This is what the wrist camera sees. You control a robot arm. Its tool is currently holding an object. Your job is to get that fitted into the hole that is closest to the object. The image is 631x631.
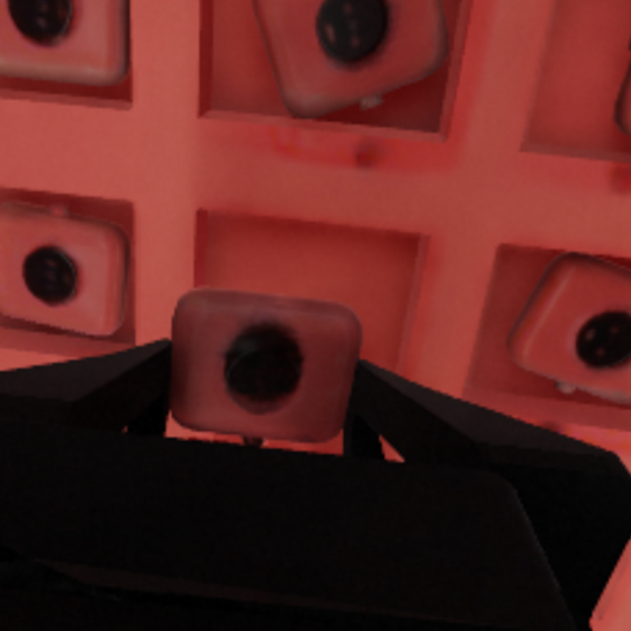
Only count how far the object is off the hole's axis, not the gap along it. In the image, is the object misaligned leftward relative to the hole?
Yes

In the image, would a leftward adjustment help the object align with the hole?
No

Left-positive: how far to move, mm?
-7 mm

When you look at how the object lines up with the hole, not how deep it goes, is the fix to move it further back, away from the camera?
No

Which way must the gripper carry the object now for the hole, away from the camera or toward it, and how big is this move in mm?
Toward the camera, 1 mm.

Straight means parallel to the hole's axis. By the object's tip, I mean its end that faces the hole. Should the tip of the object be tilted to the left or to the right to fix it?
The tip should be tilted to the right.

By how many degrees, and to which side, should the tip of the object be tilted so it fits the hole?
6° to the right

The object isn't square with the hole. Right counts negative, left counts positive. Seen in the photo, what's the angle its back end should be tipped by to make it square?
6°
